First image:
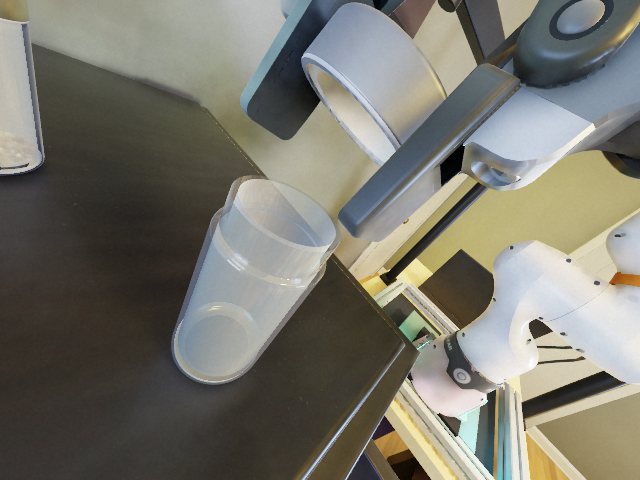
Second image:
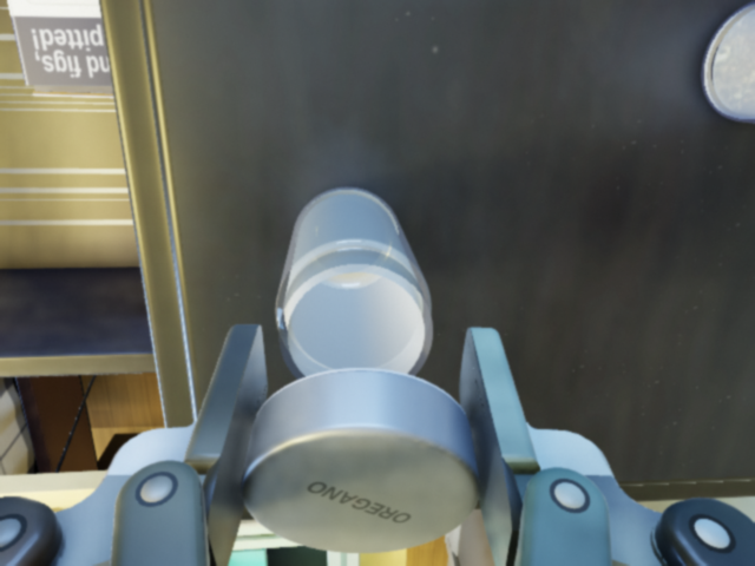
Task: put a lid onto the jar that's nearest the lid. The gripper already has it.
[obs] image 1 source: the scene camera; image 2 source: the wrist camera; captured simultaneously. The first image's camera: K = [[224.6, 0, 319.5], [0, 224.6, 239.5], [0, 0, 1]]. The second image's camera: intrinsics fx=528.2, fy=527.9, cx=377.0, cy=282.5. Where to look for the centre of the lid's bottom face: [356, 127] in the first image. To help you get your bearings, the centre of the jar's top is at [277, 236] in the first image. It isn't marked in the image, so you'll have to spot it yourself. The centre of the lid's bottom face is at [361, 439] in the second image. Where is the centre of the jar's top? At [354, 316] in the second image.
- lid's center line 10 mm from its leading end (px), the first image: [382, 99]
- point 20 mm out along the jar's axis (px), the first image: [302, 190]
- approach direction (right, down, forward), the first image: [-0.50, 0.72, 0.49]
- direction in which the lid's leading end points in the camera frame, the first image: [-0.70, 0.67, 0.25]
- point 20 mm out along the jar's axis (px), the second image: [357, 351]
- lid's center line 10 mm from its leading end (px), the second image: [361, 483]
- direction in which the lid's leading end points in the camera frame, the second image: [-0.01, -0.63, 0.77]
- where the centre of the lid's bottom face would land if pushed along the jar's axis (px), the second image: [354, 341]
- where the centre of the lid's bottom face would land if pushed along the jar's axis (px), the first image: [292, 234]

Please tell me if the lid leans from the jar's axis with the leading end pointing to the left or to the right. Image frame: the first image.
left

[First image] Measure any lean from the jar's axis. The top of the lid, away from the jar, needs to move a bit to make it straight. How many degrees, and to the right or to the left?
14° to the left

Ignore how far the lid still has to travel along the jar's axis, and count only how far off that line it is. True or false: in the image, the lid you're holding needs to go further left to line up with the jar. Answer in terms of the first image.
True

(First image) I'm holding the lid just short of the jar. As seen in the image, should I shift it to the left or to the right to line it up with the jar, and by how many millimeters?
To the left, 4.7 mm

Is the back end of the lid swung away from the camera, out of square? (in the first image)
Yes

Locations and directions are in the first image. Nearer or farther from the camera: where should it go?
nearer

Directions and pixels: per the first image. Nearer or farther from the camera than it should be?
farther

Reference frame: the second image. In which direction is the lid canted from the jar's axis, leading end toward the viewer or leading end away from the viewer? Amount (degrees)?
toward, 18 degrees

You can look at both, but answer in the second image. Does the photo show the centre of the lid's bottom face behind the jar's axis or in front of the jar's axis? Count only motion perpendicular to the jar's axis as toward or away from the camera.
behind

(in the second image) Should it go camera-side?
Yes.
